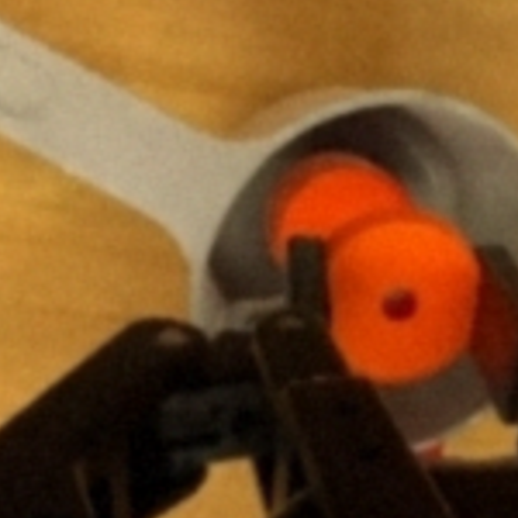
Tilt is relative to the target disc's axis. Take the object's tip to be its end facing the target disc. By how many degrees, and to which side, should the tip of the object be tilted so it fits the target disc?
10° to the left
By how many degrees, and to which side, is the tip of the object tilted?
10° to the right
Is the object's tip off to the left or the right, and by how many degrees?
The right, 10°
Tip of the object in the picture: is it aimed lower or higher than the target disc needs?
higher
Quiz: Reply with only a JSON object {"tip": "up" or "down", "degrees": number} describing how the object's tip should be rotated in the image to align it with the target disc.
{"tip": "down", "degrees": 5}
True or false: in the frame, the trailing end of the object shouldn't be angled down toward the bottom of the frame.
True
